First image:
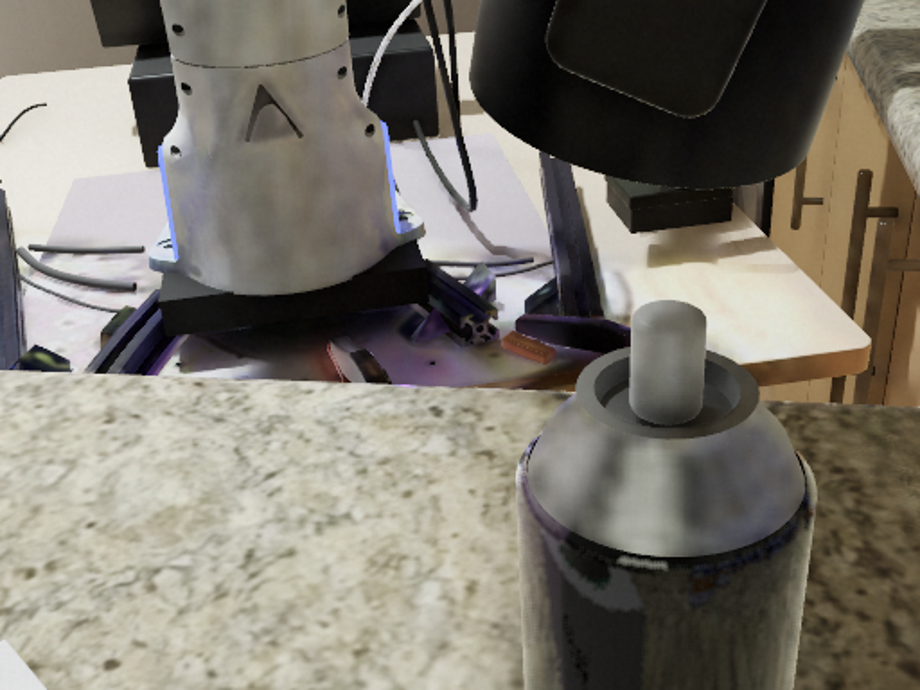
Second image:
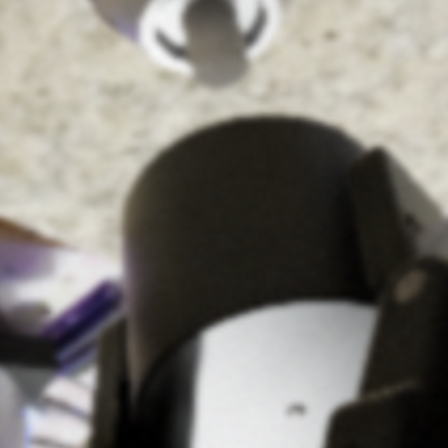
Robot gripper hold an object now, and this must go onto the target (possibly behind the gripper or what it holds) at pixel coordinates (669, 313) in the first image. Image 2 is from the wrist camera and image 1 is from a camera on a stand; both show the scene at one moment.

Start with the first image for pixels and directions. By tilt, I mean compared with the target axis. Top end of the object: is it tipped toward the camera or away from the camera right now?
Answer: toward

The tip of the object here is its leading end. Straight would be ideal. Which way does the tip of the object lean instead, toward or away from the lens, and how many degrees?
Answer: Away from the lens, 7°

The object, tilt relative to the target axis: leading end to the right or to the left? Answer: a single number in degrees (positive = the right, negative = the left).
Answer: -12

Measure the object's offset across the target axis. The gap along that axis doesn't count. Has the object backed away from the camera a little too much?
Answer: Yes

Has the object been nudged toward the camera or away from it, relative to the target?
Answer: Away from it
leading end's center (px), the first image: [639, 100]
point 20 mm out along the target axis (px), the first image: [673, 196]
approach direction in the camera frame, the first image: [0.06, 0.87, 0.49]
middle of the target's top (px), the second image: [221, 72]
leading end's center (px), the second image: [257, 223]
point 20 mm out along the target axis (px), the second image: [239, 147]
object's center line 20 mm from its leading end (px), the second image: [272, 295]
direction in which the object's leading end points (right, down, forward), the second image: [-0.14, -0.44, 0.89]
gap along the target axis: 33.6 mm
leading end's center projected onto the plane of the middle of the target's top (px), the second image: [226, 94]
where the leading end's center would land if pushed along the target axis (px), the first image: [635, 301]

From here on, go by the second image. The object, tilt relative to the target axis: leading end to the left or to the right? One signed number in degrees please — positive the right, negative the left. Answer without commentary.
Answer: 2

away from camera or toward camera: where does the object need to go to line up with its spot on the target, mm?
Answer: toward camera, 6.8 mm
